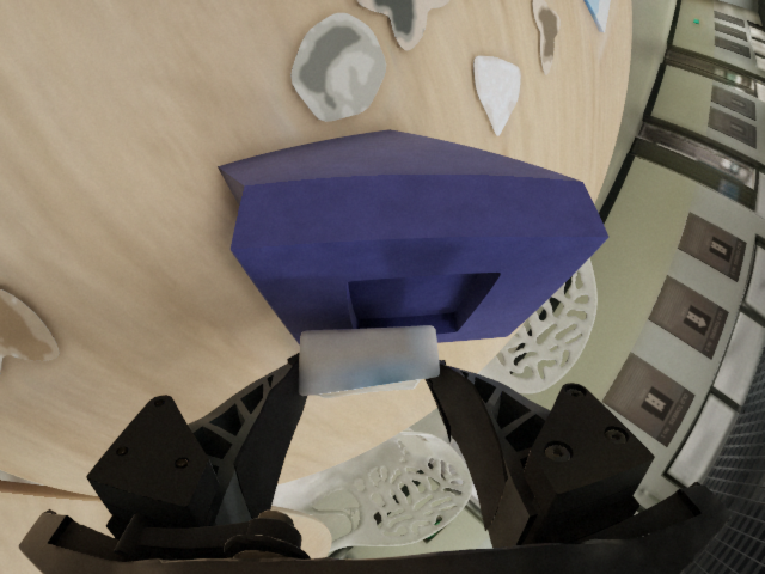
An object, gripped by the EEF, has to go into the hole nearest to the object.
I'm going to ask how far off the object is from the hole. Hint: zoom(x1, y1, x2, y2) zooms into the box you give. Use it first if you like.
zoom(170, 164, 580, 574)
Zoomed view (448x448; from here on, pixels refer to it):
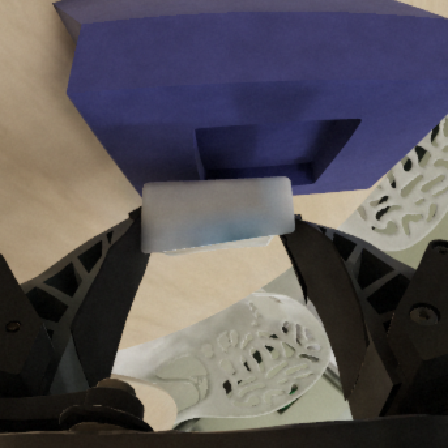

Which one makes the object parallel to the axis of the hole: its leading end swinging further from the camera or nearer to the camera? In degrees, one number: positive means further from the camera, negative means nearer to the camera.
4

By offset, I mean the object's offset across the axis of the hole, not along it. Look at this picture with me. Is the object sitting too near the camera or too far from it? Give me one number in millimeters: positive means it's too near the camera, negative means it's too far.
-16.8 mm

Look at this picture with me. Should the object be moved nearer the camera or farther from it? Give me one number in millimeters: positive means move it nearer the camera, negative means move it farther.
+16.8 mm

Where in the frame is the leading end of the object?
(217, 197)

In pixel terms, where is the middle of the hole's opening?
(268, 162)

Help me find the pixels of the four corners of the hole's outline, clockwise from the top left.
(188, 126), (363, 118), (317, 185), (202, 192)

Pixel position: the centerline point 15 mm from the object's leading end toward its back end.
(218, 233)

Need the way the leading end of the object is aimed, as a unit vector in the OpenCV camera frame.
[-0.04, -0.92, 0.38]

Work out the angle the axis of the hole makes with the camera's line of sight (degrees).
69°

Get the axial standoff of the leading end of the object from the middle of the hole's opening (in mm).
7.4 mm

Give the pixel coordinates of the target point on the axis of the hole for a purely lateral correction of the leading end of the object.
(270, 181)

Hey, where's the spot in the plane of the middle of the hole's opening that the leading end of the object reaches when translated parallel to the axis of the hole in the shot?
(216, 181)

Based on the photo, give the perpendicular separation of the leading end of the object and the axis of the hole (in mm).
27.0 mm
